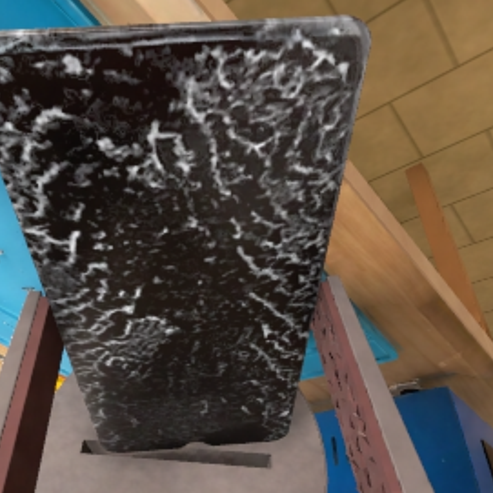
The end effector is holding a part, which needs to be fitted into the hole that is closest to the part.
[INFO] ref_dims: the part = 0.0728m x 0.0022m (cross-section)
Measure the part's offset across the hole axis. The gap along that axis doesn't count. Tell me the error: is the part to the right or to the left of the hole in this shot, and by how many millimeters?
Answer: To the right, 8.4 millimeters

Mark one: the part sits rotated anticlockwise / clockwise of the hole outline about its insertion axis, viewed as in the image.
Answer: anticlockwise

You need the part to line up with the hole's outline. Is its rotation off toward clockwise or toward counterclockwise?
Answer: It's off toward counterclockwise.

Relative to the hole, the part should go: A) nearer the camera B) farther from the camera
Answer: A

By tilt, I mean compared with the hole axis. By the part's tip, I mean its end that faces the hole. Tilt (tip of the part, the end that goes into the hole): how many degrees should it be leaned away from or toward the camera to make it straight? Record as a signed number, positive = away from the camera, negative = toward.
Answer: 6.9°

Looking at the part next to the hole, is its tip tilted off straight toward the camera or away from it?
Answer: Its tip is tilted off toward the camera.

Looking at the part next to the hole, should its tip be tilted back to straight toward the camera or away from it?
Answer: Its tip should be tilted back away from the camera.
